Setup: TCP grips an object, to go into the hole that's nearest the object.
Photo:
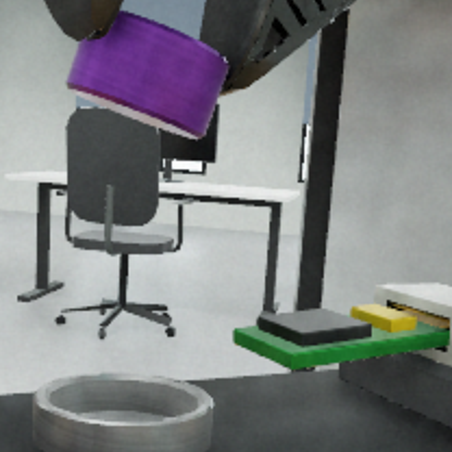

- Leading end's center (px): (134, 114)
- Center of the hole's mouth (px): (125, 395)
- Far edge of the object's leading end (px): (133, 118)
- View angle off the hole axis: 73 deg
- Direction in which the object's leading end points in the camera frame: [-0.34, 0.93, 0.13]
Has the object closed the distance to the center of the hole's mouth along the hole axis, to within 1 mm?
No
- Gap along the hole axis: 35 mm
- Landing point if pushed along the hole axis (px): (122, 391)
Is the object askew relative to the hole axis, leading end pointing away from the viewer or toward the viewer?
Toward
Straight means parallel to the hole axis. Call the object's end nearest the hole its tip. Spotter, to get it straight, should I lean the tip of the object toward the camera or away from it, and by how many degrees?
Away from the camera, 3°
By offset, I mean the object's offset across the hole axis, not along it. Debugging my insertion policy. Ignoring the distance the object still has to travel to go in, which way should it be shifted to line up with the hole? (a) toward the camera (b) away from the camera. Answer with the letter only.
a
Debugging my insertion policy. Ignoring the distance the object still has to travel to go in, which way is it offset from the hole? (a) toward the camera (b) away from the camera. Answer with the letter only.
b
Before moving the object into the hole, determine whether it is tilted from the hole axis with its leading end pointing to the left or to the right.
Left
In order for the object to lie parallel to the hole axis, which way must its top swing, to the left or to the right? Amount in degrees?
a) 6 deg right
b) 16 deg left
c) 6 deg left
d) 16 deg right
b
